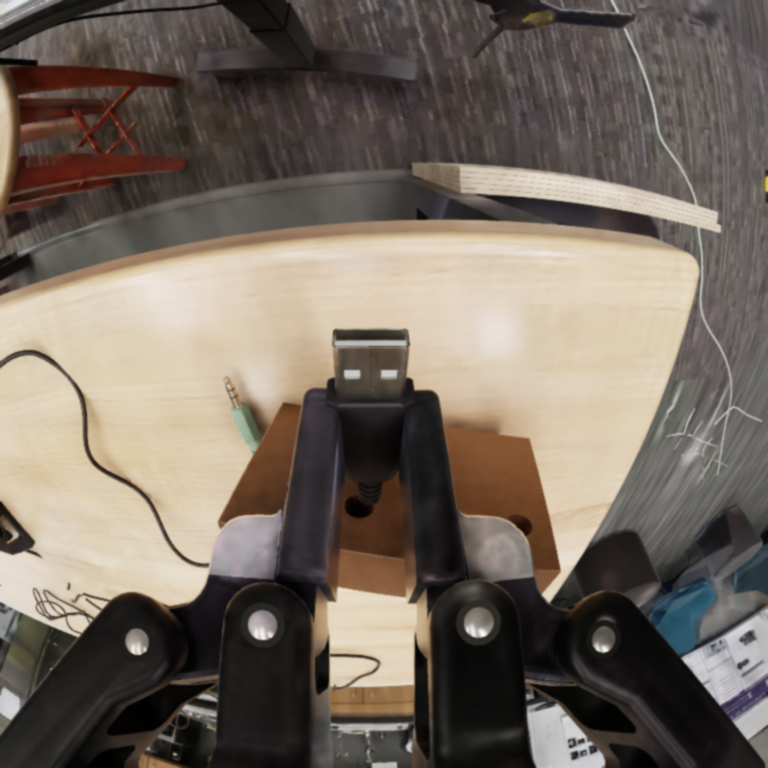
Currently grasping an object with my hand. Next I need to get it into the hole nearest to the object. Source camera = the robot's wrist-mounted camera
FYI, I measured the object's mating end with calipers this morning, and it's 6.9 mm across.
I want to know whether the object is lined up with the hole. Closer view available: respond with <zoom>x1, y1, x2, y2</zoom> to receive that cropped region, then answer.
<zoom>240, 420, 430, 610</zoom>
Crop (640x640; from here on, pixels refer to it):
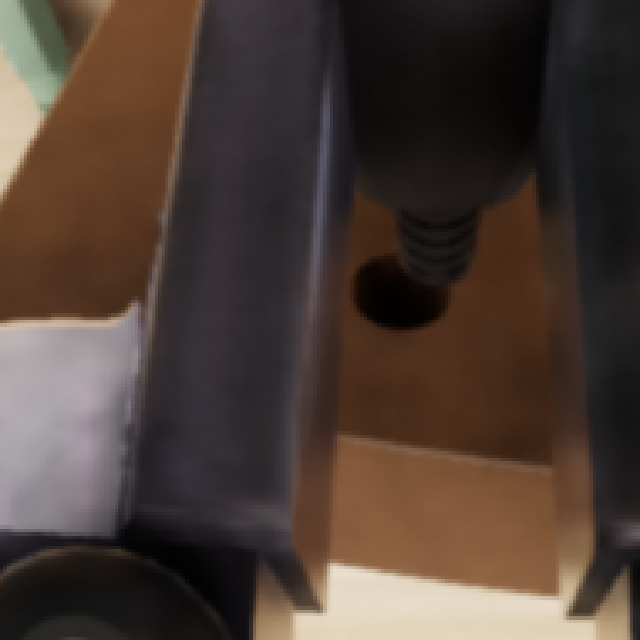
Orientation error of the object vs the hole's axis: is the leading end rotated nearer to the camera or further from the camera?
further
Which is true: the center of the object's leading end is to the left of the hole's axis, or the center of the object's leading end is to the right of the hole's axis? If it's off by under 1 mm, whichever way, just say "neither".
right
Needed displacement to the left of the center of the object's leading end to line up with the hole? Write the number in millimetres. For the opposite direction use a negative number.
2.8
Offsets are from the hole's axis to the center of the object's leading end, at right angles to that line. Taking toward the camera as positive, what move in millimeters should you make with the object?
-5.9 mm
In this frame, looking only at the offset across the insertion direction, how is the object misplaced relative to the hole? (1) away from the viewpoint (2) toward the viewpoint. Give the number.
2
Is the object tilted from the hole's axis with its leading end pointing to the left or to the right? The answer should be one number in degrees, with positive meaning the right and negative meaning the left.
3.0
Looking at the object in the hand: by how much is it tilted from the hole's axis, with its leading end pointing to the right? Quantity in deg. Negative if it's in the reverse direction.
3.0
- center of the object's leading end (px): (437, 254)
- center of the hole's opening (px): (401, 290)
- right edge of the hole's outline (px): (451, 295)
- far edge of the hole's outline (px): (405, 253)
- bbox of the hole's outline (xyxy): [350, 253, 450, 330]
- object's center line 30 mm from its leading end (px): (437, 51)
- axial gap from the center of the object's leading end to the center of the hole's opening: 12.6 mm
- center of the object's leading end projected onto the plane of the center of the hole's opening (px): (427, 344)
